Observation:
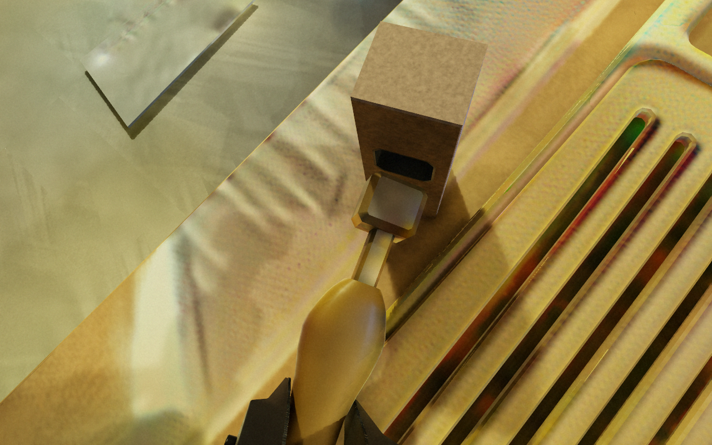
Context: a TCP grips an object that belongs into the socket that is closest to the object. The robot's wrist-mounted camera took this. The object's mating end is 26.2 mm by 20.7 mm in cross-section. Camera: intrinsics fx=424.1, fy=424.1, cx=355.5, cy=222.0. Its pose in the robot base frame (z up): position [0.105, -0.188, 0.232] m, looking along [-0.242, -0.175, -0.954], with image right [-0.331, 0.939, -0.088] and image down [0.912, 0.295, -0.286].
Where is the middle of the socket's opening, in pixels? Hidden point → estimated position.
(403, 166)

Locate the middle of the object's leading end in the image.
(397, 183)

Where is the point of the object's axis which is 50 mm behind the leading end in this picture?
(361, 293)

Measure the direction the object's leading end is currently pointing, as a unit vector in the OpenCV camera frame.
[0.32, -0.92, 0.23]

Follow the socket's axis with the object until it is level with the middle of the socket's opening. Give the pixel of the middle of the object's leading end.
(404, 162)

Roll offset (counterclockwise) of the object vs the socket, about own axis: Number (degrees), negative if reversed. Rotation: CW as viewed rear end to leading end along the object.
-18.4

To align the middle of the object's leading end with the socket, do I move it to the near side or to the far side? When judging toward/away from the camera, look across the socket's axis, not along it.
far side

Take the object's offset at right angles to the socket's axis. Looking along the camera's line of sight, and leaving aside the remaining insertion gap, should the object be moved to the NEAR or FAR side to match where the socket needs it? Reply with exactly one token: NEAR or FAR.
FAR

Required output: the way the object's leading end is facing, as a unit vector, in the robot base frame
[-1.00, -0.01, 0.01]

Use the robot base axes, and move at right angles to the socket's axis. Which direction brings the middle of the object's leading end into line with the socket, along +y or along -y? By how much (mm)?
-y, 1 mm

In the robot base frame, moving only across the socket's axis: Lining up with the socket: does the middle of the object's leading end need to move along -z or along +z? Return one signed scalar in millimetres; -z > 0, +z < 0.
5

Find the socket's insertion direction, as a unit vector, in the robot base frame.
[-1.00, 0.00, 0.00]

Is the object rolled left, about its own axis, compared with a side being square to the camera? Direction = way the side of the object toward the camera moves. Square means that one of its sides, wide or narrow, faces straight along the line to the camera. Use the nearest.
no
